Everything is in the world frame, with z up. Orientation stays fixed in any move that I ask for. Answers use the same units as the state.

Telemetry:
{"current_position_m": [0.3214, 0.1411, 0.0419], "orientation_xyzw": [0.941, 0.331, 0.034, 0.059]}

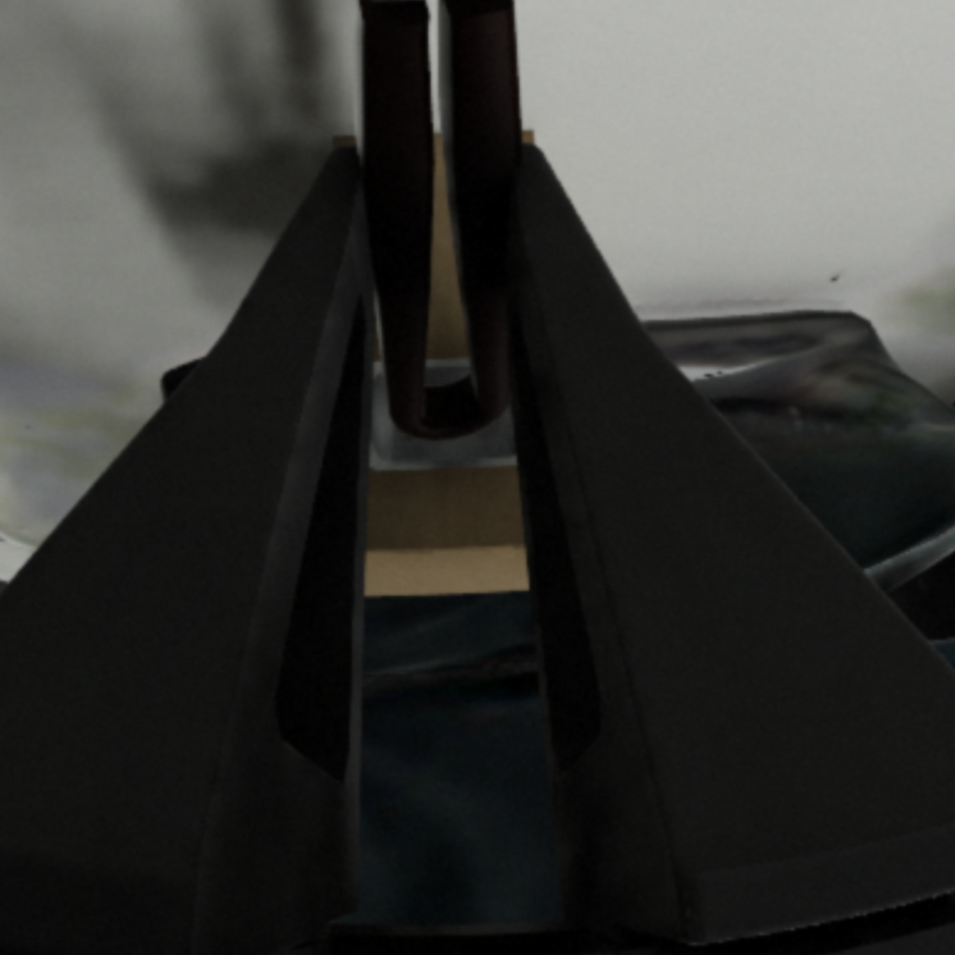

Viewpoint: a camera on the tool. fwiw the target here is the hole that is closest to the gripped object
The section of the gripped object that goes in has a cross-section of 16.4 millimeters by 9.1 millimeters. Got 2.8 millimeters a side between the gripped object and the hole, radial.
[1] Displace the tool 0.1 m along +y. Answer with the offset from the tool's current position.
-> [0.0000, 0.1000, 0.0000]
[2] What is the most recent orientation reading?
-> [0.941, 0.331, 0.034, 0.059]
